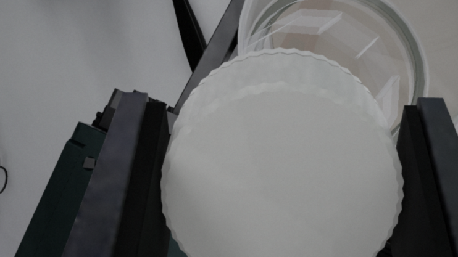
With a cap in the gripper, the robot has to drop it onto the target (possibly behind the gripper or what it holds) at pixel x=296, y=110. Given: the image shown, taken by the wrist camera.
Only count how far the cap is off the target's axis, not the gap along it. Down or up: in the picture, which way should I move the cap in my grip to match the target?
up
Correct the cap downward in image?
No
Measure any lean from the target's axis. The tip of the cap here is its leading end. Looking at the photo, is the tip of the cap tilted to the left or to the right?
To the left.
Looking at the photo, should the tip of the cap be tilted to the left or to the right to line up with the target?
To the right.
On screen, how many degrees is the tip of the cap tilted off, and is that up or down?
2°, up
